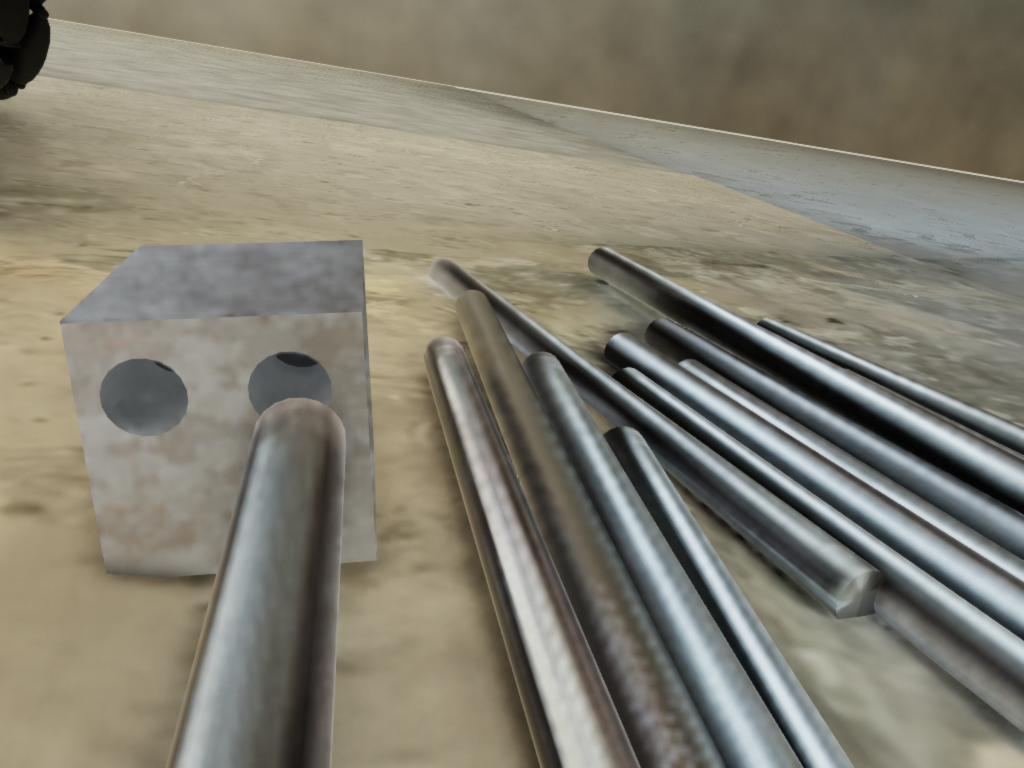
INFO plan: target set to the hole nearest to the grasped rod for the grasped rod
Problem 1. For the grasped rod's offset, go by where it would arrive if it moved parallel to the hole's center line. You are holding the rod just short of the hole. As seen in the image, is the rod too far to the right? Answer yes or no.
Yes
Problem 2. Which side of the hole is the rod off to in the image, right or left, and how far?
Right, 2.6 mm
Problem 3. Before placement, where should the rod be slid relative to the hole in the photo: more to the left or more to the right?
It should be slid more to the left.
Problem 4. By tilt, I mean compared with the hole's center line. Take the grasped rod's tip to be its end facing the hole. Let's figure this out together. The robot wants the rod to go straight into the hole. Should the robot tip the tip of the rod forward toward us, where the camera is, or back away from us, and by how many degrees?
Back away from us, 2 degrees.
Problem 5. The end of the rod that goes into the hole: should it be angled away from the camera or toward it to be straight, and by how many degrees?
Away from the camera, 2°
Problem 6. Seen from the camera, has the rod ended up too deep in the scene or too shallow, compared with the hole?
Too shallow
